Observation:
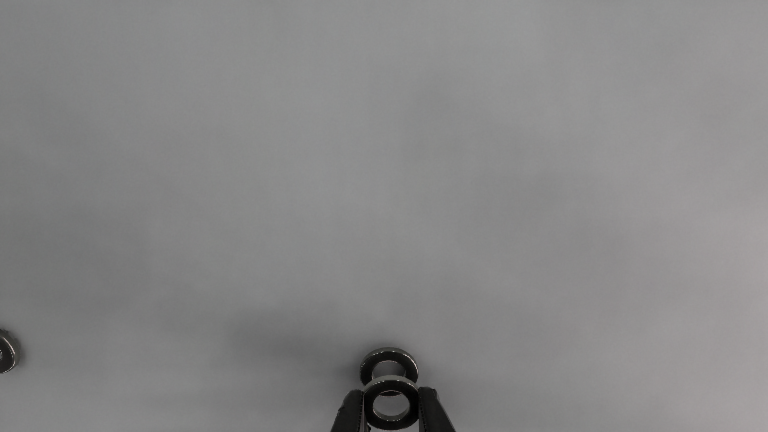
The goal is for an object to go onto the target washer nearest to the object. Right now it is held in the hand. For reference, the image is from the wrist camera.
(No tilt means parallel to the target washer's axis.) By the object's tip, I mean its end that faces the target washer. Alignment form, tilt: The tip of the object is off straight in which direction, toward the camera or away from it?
The tip is off straight by 3° away from the camera.

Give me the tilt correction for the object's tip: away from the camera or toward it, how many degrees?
Toward the camera, 3°

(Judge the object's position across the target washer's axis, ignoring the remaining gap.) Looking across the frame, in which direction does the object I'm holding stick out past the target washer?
To the right.

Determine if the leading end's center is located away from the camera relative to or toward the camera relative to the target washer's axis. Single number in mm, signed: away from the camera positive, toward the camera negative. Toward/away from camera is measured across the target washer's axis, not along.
2.0

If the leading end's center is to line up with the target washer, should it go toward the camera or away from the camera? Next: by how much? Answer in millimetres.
2.0 mm toward
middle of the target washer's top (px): (388, 375)
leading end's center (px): (391, 401)
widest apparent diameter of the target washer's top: 60 px
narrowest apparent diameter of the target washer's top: 47 px
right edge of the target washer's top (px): (418, 375)
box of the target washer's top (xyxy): [358, 351, 418, 398]
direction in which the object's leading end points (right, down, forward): [0.00, -0.26, 0.97]
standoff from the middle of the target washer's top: 7.8 mm
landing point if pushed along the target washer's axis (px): (390, 380)
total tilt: 3 degrees
